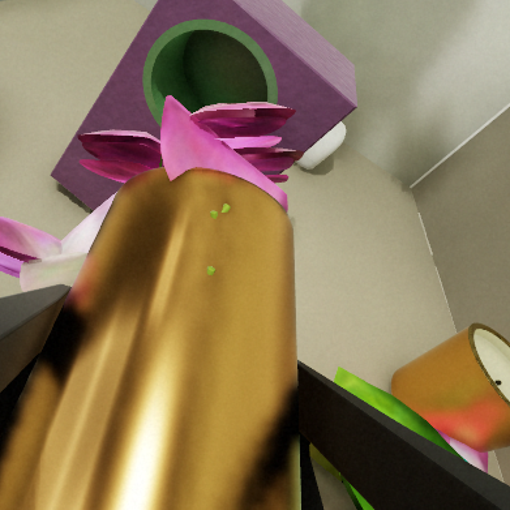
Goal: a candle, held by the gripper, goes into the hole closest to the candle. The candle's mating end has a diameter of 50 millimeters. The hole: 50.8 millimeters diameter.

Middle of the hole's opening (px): [206, 92]
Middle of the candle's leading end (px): [203, 218]
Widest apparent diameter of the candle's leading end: 176 px
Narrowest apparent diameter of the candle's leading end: 94 px
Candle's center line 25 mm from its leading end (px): [182, 315]
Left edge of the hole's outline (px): [151, 86]
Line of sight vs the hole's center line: 27 deg
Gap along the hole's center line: 65.4 mm
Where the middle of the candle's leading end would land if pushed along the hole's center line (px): [253, 121]
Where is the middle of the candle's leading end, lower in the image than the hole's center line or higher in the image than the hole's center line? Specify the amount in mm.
Lower, 10.9 mm
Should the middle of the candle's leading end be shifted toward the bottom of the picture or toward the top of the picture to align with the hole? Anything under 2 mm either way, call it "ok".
Up
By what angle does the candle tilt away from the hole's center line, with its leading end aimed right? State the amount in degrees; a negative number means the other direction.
-7
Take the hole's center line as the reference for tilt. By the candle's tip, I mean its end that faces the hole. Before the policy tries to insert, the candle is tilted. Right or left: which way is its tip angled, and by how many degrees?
Left, 7 degrees
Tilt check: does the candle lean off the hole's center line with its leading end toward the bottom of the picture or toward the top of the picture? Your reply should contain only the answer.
Up
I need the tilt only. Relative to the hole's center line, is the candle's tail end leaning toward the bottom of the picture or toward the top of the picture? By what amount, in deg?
Down, 20 deg
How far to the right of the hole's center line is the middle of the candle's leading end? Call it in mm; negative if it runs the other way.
20.4
